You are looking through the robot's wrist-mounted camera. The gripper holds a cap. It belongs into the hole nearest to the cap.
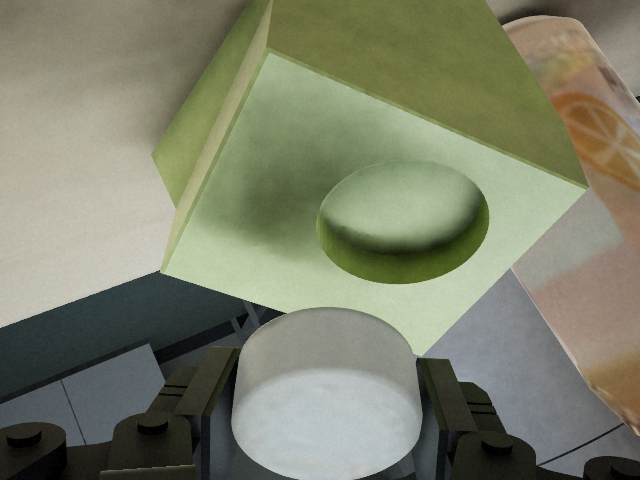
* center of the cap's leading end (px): (326, 367)
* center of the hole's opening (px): (401, 227)
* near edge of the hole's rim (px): (403, 158)
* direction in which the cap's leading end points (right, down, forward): [0.00, -0.64, 0.77]
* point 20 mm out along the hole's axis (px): (407, 291)
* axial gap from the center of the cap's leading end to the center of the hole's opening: 29.2 mm
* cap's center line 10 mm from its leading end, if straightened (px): (325, 407)
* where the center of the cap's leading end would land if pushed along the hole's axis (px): (328, 270)
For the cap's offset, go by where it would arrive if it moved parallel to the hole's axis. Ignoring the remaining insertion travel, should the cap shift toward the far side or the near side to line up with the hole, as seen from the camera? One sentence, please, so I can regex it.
It should shift toward the near side.
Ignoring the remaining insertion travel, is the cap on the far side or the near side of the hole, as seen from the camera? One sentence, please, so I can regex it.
It is on the far side.
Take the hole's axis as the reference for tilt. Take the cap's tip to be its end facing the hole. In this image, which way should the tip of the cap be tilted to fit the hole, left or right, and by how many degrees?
Right, 1.6 degrees
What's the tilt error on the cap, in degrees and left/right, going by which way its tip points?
1.6° left
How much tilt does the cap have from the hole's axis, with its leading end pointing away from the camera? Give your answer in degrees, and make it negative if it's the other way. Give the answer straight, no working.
5.0
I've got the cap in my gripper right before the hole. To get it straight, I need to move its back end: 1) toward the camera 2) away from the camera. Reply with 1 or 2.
2
